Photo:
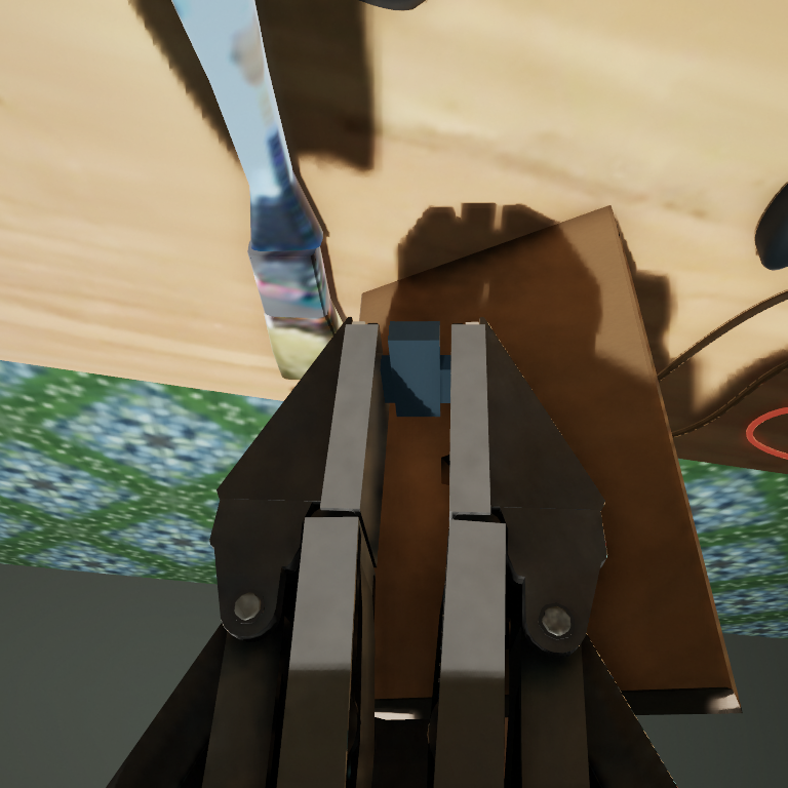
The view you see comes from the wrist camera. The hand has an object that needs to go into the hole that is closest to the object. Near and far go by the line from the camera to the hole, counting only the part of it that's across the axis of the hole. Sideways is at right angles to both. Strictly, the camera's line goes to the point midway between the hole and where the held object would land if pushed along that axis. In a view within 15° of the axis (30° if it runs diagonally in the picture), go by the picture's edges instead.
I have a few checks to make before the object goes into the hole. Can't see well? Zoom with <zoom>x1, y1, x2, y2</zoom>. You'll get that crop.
<zoom>270, 290, 550, 570</zoom>
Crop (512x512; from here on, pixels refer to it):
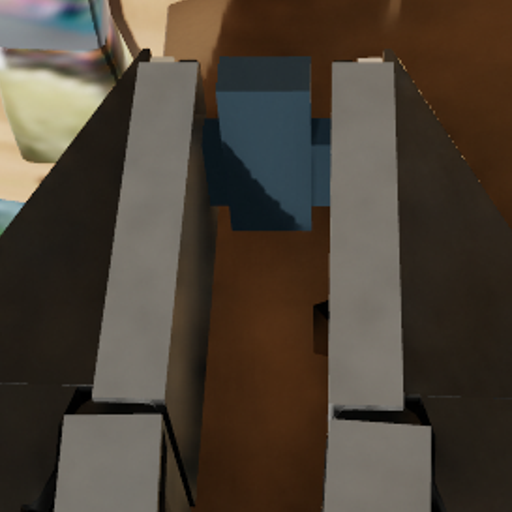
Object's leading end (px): (272, 212)
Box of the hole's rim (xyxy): [313, 278, 450, 358]
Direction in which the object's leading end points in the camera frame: [0.07, 0.59, 0.80]
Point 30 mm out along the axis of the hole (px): (279, 203)
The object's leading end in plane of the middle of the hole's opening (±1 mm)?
No
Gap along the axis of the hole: 28.3 mm
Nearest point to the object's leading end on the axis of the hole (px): (286, 211)
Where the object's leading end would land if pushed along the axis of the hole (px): (366, 319)
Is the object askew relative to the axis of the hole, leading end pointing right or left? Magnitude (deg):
Left, 21°
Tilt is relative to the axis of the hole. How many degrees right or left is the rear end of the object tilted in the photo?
21° right.
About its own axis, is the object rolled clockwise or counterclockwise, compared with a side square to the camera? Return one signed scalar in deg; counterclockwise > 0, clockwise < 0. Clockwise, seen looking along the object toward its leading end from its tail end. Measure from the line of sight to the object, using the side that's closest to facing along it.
-4
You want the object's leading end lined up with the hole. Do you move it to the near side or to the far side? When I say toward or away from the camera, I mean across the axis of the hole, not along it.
Near side
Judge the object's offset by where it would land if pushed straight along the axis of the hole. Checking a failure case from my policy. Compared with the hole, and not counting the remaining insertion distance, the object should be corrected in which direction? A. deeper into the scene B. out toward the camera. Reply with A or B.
B
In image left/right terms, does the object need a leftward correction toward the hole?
No
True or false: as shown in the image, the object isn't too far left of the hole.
False
